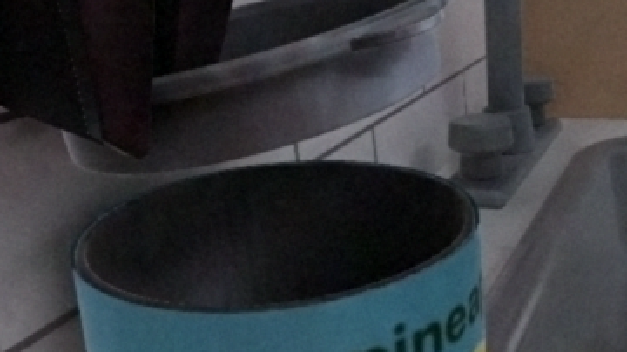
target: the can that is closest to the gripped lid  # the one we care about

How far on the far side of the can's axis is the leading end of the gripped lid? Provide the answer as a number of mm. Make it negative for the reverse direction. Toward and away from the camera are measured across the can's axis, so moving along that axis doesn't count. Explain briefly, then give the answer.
Leading end at x=255, y=100, can at x=274, y=217
Gap along the axis ≈ 18.8 mm
Pushed straight in, it lands at x=267, y=211
Its miss has a component of 6.2 px to the far side
Scale that way ≈ 2.07 px/mm
Offset = 6.2 / 2.07 = 3.0 mm
Final answer: 3.0
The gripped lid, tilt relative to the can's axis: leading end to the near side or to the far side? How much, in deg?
far side, 2°
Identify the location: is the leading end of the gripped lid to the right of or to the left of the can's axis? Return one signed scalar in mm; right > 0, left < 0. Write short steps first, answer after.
Leading end at x=255, y=100, can at x=274, y=217
Gap along the axis ≈ 18.8 mm
Pushed straight in, it lands at x=267, y=211
Its miss has a component of 6.3 px left
Scale that way ≈ 6.12 px/mm
Offset = 6.3 / 6.12 = 1.0 mm
Final answer: -1.0
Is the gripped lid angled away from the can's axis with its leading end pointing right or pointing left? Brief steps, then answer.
Leading end at x=255, y=100
10 mm back along its center line: x=239, y=40
If it were straight, that would be at x=248, y=38
The difference has a component of 9.4 px left
At about 6.41 px/mm, that's 9.4 / 6.41 = 1.5 mm
Its tail end leans asin(1.5 / 10) = 9° that way, so its leading end points right
Final answer: right
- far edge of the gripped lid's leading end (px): x=251, y=67
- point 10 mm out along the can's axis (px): x=268, y=157
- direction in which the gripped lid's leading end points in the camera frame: [0.24, 0.93, 0.27]
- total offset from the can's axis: 3.2 mm
